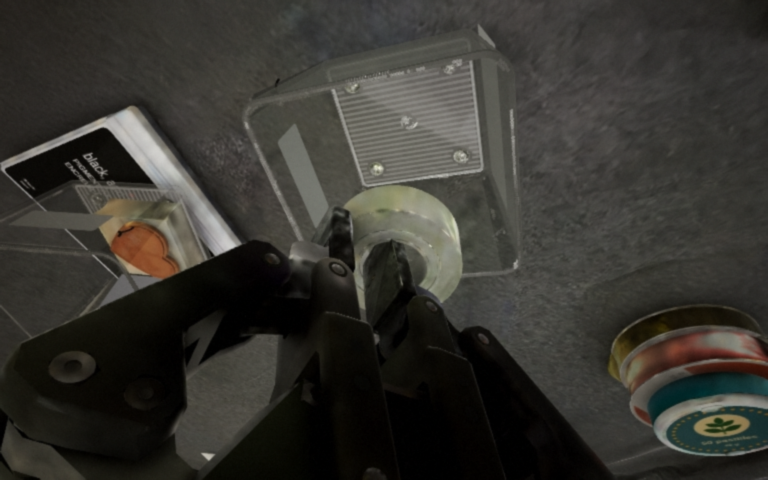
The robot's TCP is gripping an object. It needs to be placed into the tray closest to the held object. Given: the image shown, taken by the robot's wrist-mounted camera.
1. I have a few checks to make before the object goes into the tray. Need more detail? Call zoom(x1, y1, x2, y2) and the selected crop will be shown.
zoom(150, 0, 590, 440)
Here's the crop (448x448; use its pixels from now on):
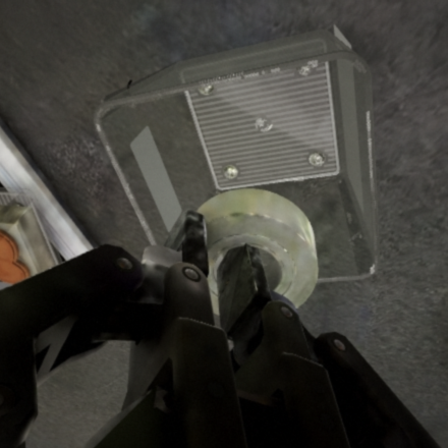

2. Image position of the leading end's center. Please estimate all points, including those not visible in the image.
[249, 243]

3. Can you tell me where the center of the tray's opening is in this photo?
[248, 200]

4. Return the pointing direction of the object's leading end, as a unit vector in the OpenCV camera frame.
[0.08, -0.59, 0.81]

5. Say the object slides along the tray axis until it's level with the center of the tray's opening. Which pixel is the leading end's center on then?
[251, 232]

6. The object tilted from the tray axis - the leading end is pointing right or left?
left

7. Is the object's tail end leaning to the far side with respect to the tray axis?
no

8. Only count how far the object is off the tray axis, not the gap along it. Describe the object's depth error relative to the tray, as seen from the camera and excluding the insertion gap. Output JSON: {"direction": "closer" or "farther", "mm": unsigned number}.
{"direction": "farther", "mm": 16}

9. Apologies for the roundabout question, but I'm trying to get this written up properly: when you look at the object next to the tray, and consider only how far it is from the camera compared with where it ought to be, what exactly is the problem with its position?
It's too far from the camera
